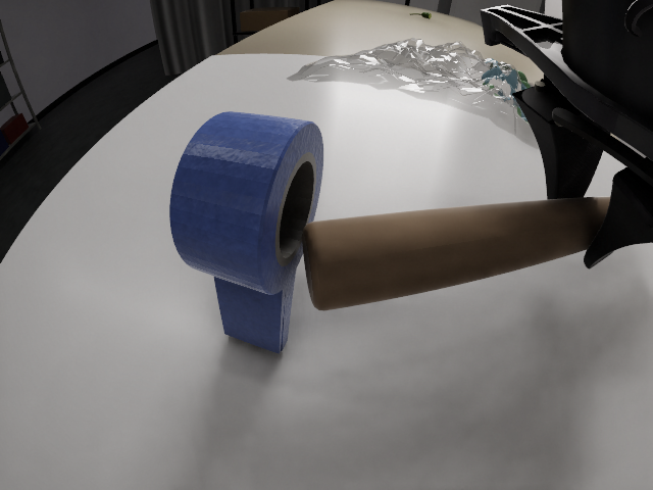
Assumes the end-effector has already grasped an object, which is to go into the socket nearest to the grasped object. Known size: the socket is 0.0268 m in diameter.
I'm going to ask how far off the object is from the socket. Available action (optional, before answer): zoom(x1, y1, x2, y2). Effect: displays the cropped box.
zoom(220, 120, 590, 490)
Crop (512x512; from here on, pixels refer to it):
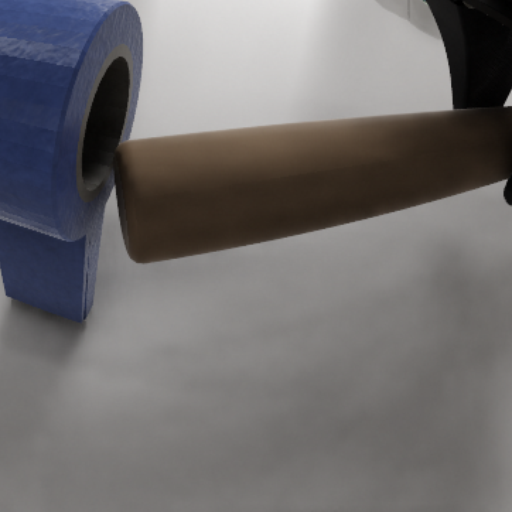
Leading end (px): [120, 204]
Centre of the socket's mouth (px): [108, 124]
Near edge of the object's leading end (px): [125, 204]
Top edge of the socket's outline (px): [126, 59]
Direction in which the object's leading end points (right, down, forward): [-0.98, 0.13, -0.15]
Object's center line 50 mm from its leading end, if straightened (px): [347, 263]
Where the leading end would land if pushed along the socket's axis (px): [96, 197]
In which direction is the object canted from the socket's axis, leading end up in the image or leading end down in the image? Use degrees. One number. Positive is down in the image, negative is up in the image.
21.8
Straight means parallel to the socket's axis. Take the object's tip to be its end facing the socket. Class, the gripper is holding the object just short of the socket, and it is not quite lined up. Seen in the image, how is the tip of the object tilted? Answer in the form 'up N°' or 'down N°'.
down 21.8°
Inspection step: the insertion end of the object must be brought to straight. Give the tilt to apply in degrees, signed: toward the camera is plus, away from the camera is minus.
-17.2°
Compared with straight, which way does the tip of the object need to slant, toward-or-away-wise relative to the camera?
Away from the camera
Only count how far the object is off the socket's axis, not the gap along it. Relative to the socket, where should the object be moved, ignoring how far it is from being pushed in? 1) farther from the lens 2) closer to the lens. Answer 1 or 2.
2
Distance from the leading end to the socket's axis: 16.1 mm
